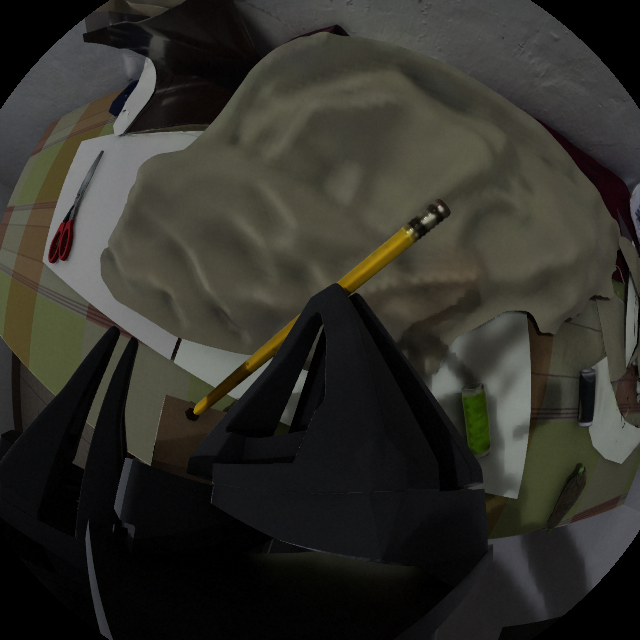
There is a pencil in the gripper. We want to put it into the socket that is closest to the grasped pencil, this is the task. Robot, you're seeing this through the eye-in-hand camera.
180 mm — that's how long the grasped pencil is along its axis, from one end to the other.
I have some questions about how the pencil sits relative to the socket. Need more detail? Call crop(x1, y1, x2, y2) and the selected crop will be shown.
crop(140, 360, 240, 460)
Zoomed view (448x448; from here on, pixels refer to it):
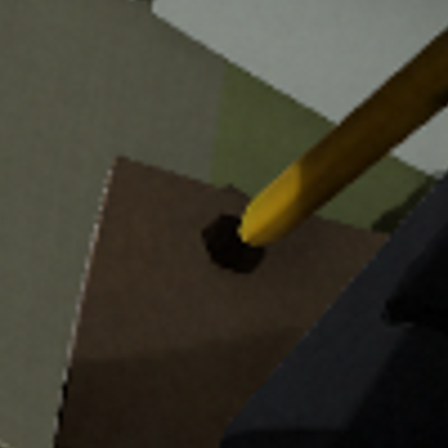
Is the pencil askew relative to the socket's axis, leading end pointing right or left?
Left
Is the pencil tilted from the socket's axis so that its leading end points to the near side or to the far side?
Far side
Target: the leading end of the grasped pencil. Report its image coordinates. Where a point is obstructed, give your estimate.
(248, 235)
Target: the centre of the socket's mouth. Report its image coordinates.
(235, 243)
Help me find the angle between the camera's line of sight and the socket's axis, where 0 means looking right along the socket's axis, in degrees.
35°
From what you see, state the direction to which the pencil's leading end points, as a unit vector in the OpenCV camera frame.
[-0.72, 0.58, 0.40]
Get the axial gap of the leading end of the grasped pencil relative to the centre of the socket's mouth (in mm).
6.9 mm
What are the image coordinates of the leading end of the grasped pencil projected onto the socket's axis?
(244, 220)
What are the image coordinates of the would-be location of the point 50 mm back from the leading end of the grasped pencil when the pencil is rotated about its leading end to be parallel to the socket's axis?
(347, 20)
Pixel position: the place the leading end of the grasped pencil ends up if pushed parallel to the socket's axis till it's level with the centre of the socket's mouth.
(238, 258)
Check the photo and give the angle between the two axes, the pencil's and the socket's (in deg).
14°
